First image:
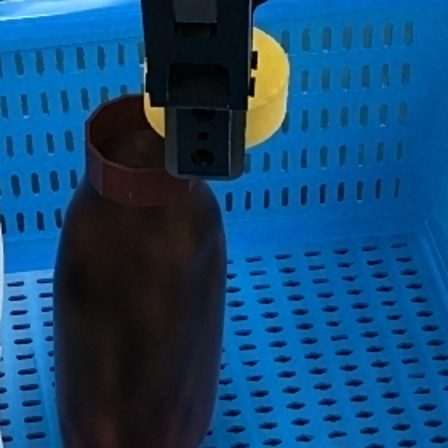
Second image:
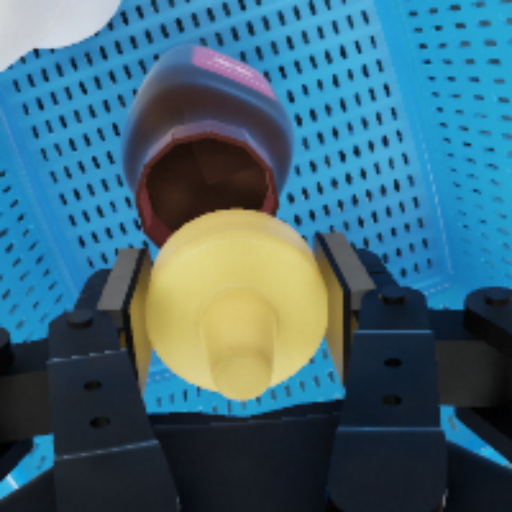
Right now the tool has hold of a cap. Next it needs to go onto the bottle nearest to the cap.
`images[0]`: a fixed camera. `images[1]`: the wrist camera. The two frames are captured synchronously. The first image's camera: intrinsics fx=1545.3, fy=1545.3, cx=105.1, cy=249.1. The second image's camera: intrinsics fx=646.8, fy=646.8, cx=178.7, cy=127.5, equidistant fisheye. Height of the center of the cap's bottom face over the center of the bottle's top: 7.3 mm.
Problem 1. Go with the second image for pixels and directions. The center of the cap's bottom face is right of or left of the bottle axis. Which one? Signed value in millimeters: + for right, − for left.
5.7
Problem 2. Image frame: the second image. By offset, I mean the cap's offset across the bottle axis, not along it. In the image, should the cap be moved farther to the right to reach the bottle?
No
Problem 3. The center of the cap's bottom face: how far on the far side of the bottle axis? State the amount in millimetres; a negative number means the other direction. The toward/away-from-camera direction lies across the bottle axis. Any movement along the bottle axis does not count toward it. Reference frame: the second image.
19.9
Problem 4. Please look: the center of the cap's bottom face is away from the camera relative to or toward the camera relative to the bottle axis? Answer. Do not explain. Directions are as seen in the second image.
away
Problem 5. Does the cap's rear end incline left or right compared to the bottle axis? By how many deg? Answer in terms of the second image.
0°
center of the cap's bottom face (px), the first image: [214, 105]
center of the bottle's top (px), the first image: [143, 131]
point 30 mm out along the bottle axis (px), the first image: [145, 50]
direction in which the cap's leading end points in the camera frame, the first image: [0.02, 0.70, 0.72]
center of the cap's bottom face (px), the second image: [235, 288]
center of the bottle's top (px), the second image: [207, 202]
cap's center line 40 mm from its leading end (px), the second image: [242, 380]
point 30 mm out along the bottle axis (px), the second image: [207, 251]
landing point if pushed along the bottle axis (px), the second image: [233, 275]
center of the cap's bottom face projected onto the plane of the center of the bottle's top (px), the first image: [213, 124]
